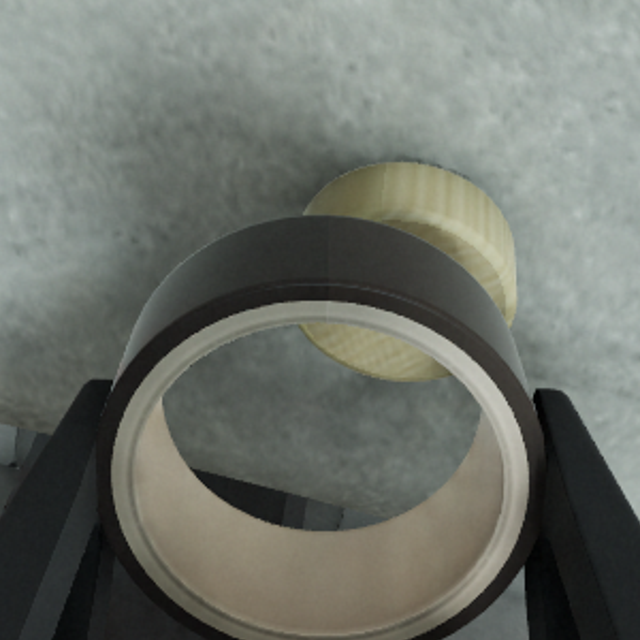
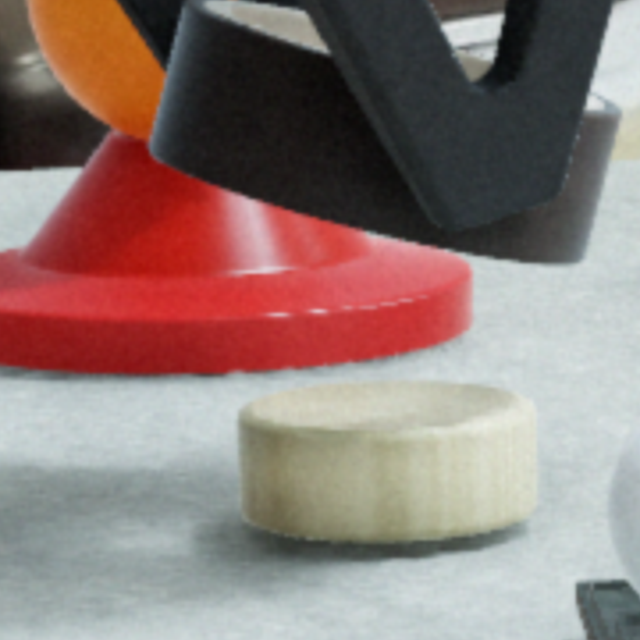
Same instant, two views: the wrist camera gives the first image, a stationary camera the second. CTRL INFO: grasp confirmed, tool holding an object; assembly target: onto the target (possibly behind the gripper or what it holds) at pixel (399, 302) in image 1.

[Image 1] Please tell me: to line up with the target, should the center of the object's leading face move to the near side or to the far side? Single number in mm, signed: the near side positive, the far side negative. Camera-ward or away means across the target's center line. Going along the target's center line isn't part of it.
-2
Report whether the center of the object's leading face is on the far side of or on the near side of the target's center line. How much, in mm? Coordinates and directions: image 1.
2 mm to the near side
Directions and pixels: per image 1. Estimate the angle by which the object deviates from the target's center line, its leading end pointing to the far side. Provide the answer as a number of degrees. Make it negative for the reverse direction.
14.9
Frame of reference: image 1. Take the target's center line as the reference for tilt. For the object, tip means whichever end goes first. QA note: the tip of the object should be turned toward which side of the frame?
Right
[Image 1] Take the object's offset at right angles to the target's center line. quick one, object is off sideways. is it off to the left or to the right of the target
to the left
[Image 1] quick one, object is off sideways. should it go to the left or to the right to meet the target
to the right
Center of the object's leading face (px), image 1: (321, 396)
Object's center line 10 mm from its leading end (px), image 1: (319, 447)
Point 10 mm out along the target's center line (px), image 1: (395, 355)
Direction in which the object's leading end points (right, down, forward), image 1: [0.03, -0.29, 0.96]
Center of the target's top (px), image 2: (386, 404)
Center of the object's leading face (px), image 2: (366, 205)
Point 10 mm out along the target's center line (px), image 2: (384, 312)
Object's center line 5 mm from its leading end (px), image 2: (377, 160)
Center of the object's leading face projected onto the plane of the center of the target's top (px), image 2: (370, 390)
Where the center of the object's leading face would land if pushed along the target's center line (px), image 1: (339, 284)
